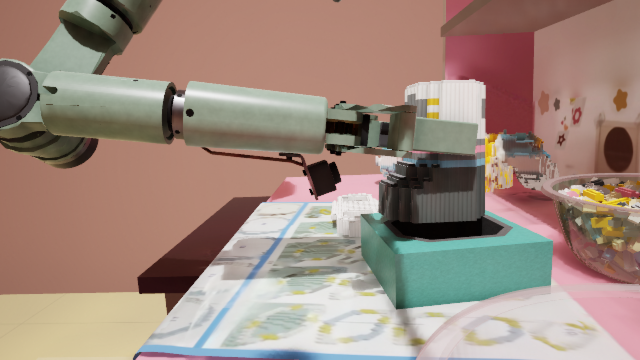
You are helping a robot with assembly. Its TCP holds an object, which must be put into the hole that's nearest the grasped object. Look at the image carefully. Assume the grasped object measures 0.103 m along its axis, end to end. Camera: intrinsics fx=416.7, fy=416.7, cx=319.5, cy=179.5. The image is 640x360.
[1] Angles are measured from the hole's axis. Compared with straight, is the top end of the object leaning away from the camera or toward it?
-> Away

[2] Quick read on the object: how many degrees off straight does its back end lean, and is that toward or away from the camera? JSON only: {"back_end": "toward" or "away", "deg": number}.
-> {"back_end": "away", "deg": 3.4}

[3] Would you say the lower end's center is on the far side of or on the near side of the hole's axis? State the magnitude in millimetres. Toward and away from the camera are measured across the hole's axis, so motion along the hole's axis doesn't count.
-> Unclear from this view: probably between 3.0 mm to the far side and 15.0 mm to the far side. A closer look or another angle would help.

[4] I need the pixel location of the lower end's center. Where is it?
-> [429, 213]

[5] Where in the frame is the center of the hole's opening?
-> [445, 224]

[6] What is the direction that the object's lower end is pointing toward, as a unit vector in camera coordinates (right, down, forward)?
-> [0.02, 0.99, 0.11]

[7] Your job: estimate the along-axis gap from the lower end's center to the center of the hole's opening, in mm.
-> 7.4 mm

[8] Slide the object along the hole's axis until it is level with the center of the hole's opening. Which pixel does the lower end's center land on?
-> [429, 222]

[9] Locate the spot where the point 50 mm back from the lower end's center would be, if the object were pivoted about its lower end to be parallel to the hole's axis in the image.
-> [429, 152]
